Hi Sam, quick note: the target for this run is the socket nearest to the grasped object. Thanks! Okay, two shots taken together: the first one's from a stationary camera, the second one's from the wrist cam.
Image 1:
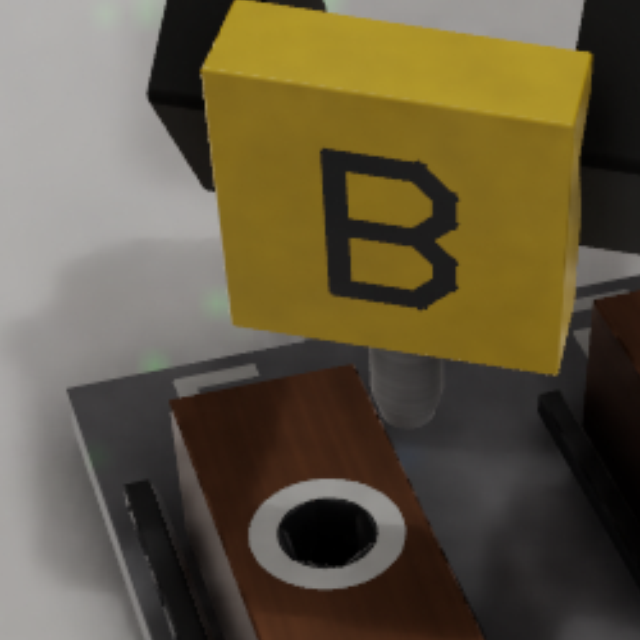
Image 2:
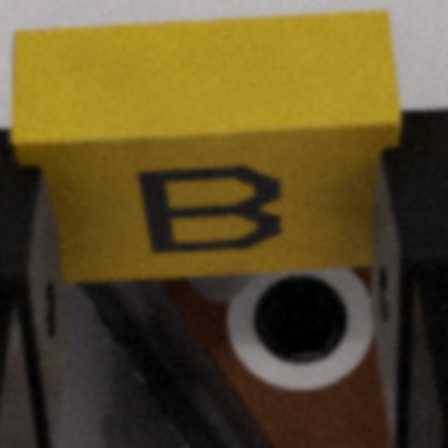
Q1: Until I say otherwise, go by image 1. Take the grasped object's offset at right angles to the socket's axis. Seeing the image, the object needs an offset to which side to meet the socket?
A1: The left
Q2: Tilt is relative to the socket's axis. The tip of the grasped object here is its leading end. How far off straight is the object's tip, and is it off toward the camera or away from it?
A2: 4°, away from the camera
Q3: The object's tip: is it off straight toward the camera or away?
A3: Away, by 4°.
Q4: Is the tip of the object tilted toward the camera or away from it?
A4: away
